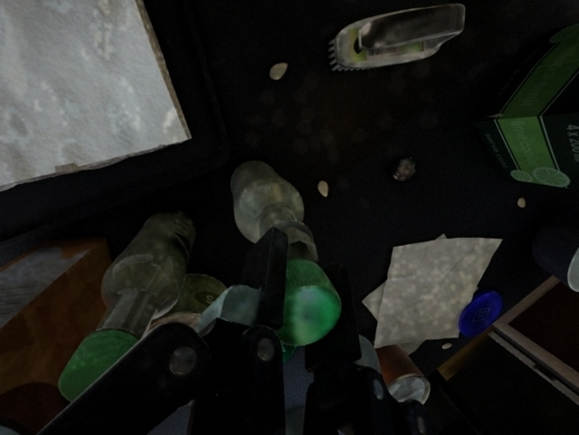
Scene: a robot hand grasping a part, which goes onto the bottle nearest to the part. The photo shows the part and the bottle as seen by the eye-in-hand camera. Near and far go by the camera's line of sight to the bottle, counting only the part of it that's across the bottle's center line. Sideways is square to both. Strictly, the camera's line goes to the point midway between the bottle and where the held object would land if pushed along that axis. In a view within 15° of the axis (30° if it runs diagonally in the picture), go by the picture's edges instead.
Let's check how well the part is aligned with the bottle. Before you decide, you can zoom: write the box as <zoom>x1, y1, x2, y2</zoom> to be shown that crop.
<zoom>230, 230, 370, 370</zoom>
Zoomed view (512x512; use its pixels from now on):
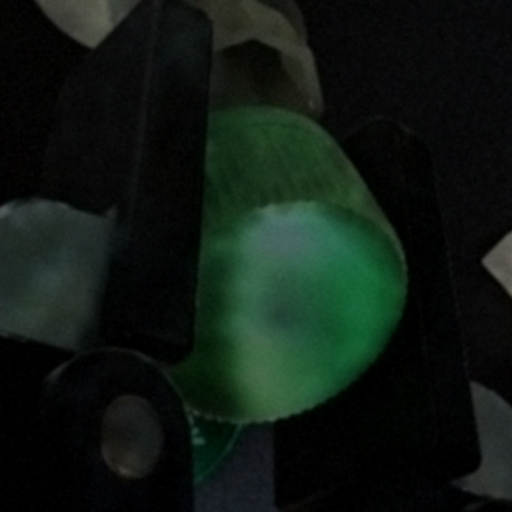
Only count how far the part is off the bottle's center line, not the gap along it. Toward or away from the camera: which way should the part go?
Toward the camera
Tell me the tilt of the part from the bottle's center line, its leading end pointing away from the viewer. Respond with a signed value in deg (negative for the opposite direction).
-1
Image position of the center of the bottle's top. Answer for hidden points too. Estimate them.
(241,108)
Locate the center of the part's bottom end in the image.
(235,214)
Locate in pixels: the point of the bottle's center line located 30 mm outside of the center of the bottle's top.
(330,272)
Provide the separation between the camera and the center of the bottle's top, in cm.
11.1 cm
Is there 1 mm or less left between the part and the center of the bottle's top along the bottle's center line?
No
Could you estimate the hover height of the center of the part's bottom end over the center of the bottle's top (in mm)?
13.6
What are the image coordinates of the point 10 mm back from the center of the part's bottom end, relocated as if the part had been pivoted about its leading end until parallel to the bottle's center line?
(262,275)
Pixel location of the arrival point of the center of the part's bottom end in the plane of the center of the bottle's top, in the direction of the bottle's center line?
(206,146)
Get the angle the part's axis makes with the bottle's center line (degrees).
1
